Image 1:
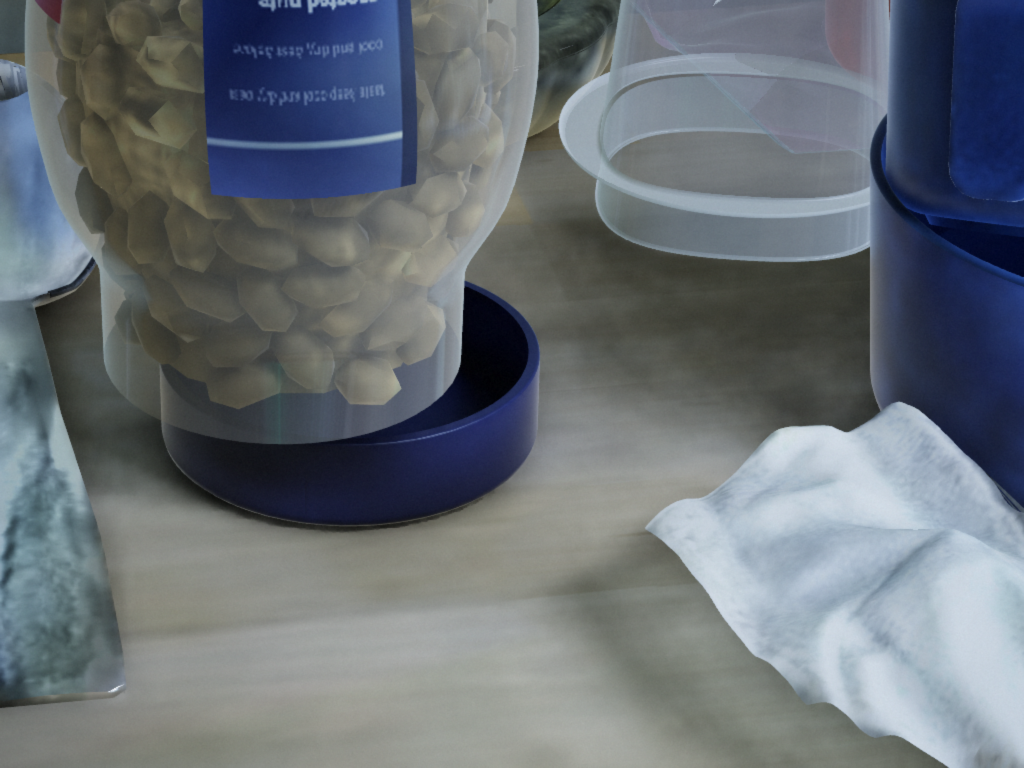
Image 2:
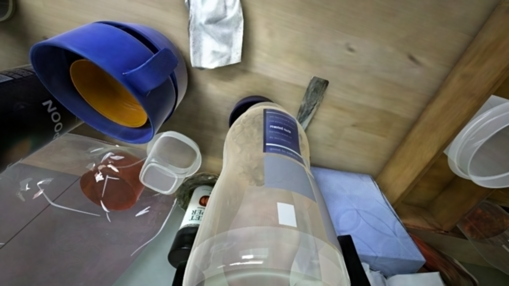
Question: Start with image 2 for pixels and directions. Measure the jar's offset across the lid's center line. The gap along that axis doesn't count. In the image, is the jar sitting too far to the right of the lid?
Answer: Yes
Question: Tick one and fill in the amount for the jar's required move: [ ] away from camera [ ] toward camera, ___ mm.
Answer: Away from camera, 1 mm
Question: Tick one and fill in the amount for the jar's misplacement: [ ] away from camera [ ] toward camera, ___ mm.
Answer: Toward camera, 1 mm
